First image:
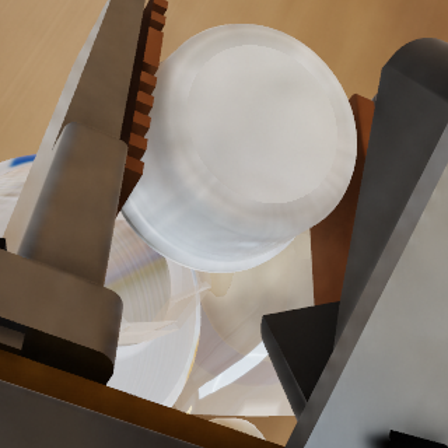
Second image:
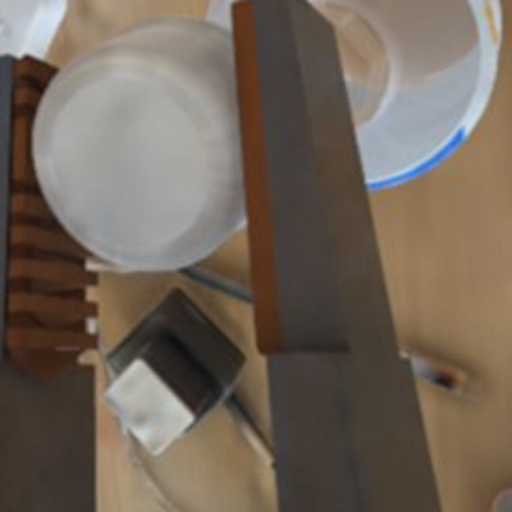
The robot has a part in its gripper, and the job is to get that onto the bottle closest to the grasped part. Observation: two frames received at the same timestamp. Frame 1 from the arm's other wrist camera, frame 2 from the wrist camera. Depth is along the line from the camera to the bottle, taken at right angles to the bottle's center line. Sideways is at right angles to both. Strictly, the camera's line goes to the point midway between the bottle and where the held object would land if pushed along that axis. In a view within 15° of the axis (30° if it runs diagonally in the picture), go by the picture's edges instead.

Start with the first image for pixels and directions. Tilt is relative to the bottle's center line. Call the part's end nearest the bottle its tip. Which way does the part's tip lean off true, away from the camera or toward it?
Away

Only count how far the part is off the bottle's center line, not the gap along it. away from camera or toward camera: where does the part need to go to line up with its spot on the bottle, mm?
away from camera, 4.2 mm

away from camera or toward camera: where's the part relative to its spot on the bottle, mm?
toward camera, 4.2 mm

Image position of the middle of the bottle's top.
(147, 259)

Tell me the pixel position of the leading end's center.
(210, 162)

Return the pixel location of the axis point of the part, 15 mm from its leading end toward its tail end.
(257, 127)

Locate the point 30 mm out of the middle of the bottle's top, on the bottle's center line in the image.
(237, 212)

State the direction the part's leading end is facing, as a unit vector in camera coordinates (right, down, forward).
[-0.45, 0.38, 0.81]

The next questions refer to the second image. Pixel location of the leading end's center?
(183, 126)

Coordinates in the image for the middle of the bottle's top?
(304, 82)

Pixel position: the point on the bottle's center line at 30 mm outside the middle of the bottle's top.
(261, 117)

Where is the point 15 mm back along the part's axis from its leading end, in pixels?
(133, 159)

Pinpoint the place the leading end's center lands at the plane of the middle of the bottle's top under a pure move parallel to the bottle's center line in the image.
(252, 82)

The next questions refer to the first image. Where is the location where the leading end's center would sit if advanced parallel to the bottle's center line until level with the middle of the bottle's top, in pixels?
(103, 228)

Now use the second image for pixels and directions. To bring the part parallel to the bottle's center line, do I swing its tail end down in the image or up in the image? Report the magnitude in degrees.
up, 4°

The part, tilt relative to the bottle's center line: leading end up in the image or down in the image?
up
